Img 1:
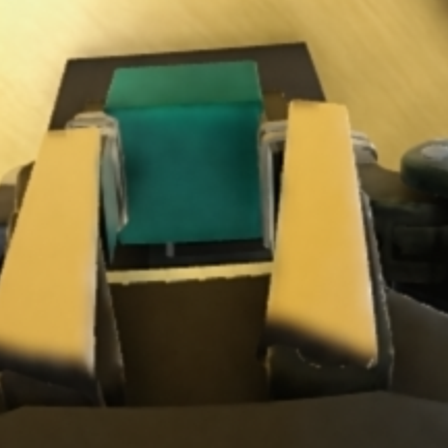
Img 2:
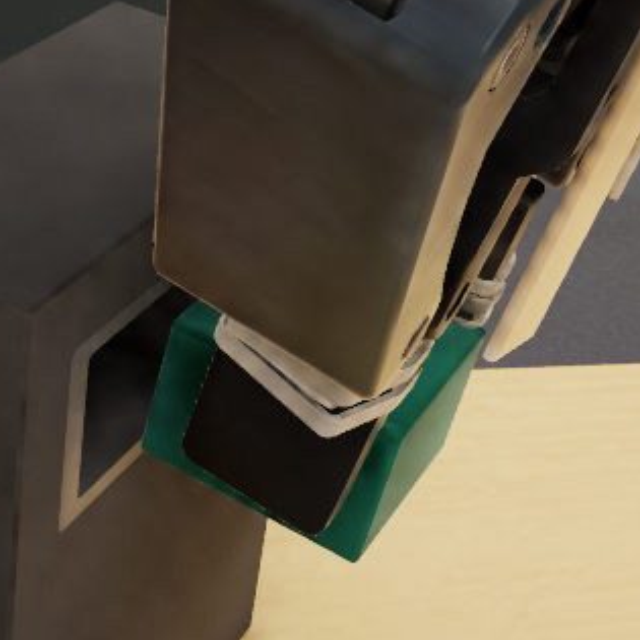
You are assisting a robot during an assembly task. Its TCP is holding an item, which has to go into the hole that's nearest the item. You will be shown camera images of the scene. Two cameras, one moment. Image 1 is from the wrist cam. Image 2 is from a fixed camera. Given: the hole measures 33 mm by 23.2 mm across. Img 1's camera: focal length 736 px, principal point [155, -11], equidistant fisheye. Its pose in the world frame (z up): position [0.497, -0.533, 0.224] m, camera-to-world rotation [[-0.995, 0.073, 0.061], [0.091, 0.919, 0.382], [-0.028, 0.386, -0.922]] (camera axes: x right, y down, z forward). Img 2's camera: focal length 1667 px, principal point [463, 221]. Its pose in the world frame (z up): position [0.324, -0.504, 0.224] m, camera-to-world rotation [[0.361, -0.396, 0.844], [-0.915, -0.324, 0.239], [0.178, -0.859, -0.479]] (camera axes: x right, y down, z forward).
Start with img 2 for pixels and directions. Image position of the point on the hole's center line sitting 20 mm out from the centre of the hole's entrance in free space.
[279, 421]

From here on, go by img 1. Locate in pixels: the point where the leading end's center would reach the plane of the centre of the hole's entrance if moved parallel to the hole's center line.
[194, 227]

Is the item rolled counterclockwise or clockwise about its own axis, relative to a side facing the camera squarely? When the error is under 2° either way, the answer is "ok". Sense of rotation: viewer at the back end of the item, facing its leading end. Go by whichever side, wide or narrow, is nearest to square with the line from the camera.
clockwise

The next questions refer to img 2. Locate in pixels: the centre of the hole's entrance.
[149, 369]

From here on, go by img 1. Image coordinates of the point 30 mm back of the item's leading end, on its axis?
[184, 99]

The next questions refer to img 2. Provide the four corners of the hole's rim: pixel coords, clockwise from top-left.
[89, 356], [217, 247], [200, 380], [76, 501]

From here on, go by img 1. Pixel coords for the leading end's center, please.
[193, 215]

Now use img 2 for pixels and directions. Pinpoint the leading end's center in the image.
[212, 334]

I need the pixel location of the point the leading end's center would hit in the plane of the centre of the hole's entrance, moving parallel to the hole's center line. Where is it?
[188, 324]

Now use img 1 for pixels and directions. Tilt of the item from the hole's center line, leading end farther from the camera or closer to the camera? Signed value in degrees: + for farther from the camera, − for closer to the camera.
-7

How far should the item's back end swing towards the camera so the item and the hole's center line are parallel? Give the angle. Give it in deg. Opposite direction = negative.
+7

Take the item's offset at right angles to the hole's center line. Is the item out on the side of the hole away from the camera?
No

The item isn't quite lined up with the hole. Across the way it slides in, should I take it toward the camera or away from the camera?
away

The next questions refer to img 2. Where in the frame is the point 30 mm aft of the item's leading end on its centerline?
[400, 429]

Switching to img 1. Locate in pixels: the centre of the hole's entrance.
[236, 219]

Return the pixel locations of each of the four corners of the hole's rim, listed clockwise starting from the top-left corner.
[167, 194], [299, 184], [312, 246], [166, 257]

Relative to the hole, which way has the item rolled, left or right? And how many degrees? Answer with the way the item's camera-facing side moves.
left, 2°

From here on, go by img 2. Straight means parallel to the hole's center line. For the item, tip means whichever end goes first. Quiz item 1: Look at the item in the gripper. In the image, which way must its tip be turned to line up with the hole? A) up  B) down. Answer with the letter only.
B
